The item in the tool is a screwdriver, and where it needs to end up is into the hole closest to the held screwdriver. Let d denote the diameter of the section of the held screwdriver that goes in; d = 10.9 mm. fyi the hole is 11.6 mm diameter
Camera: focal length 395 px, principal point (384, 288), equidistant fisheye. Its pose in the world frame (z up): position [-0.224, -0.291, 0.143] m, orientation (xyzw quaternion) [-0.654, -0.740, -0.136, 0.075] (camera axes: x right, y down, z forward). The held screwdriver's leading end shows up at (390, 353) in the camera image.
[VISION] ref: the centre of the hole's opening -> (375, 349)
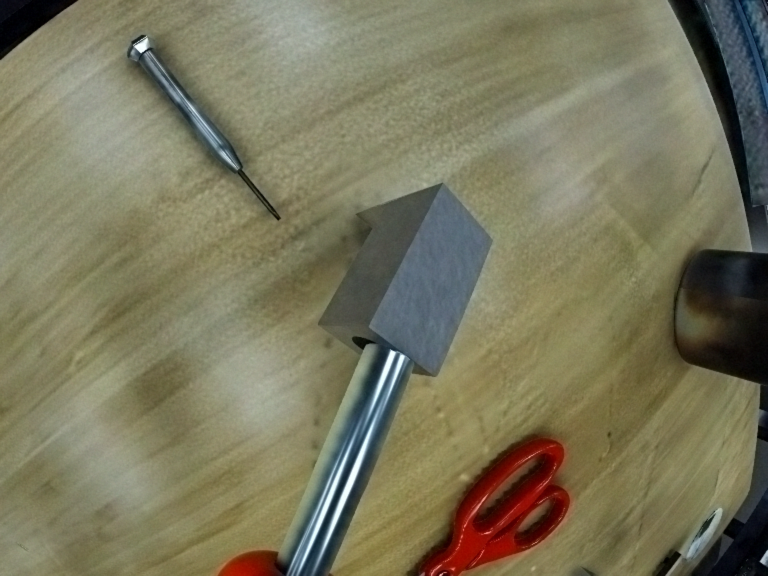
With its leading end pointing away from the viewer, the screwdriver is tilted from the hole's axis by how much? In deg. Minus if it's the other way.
-1

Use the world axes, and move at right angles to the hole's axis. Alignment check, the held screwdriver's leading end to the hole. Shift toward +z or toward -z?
-z

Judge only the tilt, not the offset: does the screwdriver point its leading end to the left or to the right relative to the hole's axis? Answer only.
left

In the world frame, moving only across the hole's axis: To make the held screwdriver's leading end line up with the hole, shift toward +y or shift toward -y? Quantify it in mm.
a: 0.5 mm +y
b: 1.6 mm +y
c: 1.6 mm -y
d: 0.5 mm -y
c

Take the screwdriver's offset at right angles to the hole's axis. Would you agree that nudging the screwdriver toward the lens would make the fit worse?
Yes

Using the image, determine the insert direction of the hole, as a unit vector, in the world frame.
[-0.84, 0.44, -0.33]

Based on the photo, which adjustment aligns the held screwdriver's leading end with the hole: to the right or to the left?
left

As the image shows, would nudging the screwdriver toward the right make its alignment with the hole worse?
Yes

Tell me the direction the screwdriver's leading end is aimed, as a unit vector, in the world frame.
[-0.87, 0.37, -0.34]

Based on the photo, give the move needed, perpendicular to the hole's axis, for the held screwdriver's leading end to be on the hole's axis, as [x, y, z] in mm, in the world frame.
[1.7, -1.6, -6.6]
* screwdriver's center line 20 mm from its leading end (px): (353, 444)
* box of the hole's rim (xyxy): [351, 336, 398, 362]
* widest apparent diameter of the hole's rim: 52 px
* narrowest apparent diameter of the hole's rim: 13 px
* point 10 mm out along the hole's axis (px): (354, 389)
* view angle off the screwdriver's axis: 76°
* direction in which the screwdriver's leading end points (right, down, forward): [0.37, -0.85, 0.38]

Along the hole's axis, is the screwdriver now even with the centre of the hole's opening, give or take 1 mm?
yes
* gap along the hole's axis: 0.9 mm
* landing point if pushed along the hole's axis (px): (392, 350)
